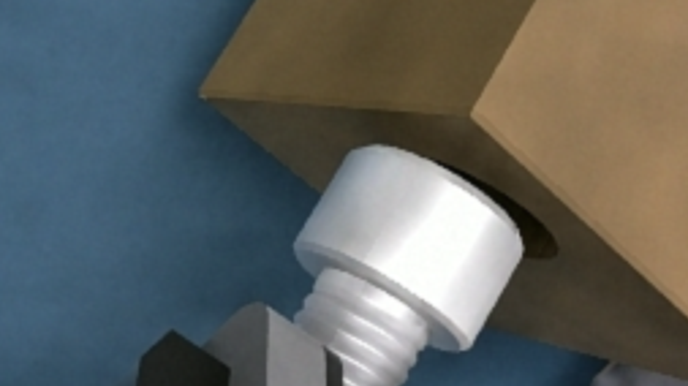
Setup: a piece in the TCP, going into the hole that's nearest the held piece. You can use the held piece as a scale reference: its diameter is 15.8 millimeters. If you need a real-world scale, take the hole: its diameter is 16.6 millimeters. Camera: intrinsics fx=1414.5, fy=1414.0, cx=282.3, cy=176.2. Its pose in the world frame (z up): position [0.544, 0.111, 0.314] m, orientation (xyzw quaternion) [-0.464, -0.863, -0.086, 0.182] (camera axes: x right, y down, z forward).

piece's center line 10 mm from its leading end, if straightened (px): (378, 302)

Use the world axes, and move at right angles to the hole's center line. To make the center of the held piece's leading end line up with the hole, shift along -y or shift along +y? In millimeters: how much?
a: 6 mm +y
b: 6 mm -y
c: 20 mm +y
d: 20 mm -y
a
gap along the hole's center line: 3 mm

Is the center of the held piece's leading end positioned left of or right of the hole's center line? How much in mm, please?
3 mm left

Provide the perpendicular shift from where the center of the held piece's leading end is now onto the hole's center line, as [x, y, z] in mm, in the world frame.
[0.0, 6.3, -6.8]
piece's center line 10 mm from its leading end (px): (377, 301)
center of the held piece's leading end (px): (439, 194)

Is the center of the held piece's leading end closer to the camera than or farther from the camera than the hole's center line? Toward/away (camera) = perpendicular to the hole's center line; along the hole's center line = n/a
closer

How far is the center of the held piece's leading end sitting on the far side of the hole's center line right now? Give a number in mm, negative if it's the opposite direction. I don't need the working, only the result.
-9
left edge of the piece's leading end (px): (353, 145)

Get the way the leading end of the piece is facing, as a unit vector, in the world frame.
[-1.00, 0.01, 0.01]
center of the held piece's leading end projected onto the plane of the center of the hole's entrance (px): (457, 164)
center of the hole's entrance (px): (470, 207)

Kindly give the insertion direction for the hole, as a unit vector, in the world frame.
[-1.00, 0.00, 0.00]

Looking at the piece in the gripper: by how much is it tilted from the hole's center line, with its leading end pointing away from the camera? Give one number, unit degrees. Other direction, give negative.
0
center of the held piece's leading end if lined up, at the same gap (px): (454, 235)
